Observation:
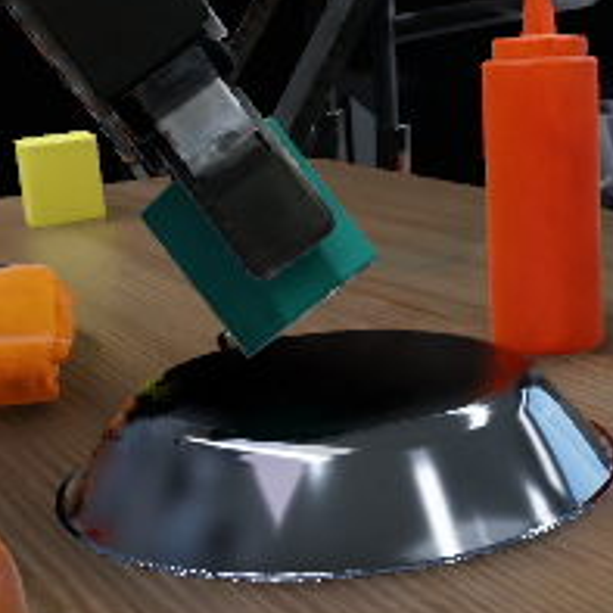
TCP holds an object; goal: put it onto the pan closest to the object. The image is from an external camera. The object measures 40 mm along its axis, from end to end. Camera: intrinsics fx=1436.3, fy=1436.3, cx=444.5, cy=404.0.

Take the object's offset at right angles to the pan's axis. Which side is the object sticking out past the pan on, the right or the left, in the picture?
left
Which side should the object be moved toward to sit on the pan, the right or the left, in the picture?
right
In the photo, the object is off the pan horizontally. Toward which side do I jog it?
The right side
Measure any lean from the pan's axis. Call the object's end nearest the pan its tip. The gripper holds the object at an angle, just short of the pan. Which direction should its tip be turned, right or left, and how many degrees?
Left, 33.4 degrees
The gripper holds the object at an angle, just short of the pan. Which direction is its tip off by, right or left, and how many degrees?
Right, 33.4 degrees
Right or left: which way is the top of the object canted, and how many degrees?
Left, 33.4 degrees
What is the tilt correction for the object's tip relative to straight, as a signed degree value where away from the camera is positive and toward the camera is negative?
+14.4°
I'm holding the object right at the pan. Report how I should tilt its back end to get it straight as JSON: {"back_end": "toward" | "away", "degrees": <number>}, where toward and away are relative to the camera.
{"back_end": "toward", "degrees": 14.4}
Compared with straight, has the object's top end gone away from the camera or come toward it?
Away
